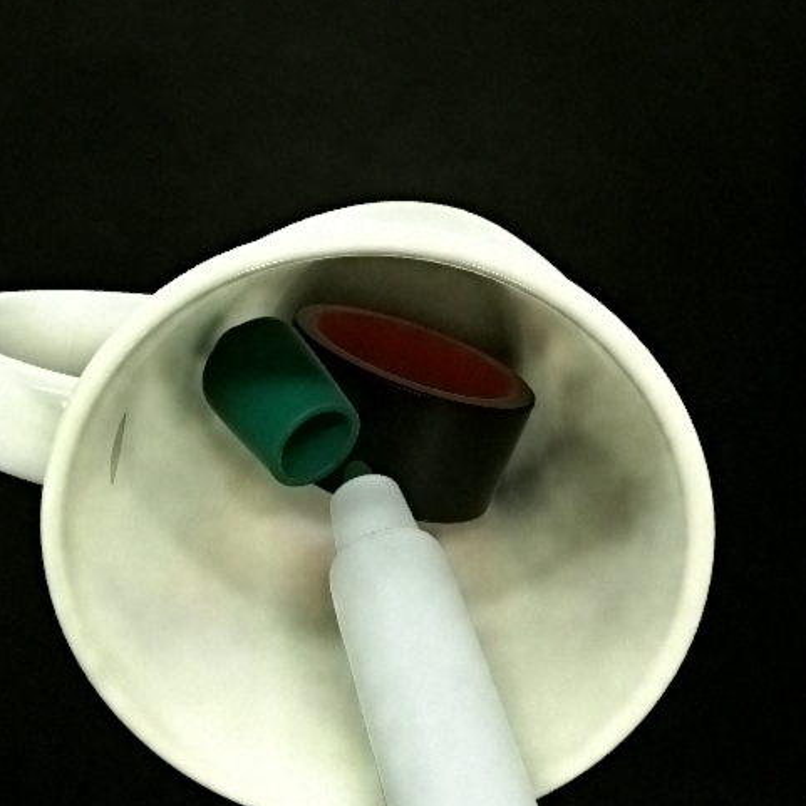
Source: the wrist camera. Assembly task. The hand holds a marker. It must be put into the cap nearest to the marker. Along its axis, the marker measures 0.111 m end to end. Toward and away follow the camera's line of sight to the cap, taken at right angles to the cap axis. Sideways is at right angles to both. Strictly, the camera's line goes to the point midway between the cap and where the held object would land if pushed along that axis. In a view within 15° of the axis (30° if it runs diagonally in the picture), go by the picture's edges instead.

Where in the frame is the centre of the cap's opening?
[316, 446]

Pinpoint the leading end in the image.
[354, 467]

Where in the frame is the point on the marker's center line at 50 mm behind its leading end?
[437, 732]

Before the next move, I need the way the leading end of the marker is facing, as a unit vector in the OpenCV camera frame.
[-0.14, -0.77, 0.62]

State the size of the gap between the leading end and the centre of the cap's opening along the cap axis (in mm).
3.4 mm

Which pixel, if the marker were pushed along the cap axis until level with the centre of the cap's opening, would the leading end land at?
[343, 453]

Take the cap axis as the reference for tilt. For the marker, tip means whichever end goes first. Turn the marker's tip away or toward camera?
toward

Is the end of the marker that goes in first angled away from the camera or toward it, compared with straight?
away

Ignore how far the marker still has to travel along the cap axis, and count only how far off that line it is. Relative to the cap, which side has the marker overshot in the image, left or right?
Right

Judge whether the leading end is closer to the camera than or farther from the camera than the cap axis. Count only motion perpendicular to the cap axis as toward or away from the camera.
Farther

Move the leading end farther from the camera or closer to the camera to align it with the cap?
Closer

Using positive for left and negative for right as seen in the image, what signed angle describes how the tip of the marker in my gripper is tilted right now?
-15°

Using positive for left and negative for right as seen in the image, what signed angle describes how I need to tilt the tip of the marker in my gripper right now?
15°
